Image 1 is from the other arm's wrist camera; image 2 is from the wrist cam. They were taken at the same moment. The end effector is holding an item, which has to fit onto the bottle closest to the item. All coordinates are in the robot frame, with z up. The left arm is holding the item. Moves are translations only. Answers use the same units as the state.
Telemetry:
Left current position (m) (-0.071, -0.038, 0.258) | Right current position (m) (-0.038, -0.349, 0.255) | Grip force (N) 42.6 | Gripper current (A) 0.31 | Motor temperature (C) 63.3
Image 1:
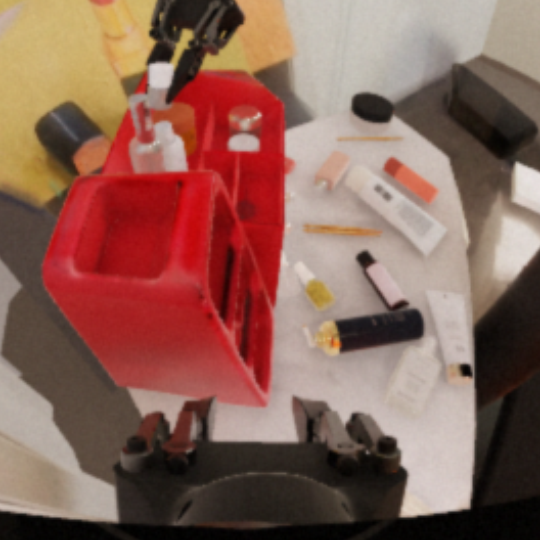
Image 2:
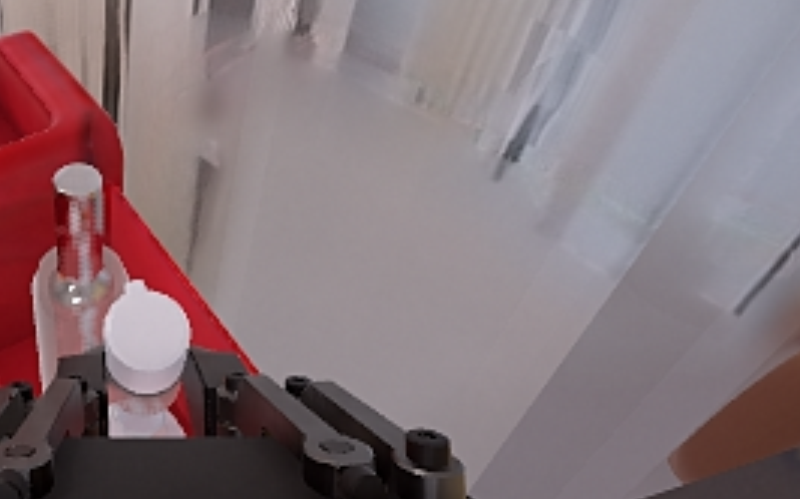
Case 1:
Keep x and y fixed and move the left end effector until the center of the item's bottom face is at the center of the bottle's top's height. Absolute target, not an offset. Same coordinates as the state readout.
(-0.071, -0.038, 0.233)
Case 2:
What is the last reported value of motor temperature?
63.3 C
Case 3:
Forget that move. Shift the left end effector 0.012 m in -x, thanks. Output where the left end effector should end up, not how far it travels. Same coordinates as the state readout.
(-0.083, -0.038, 0.258)
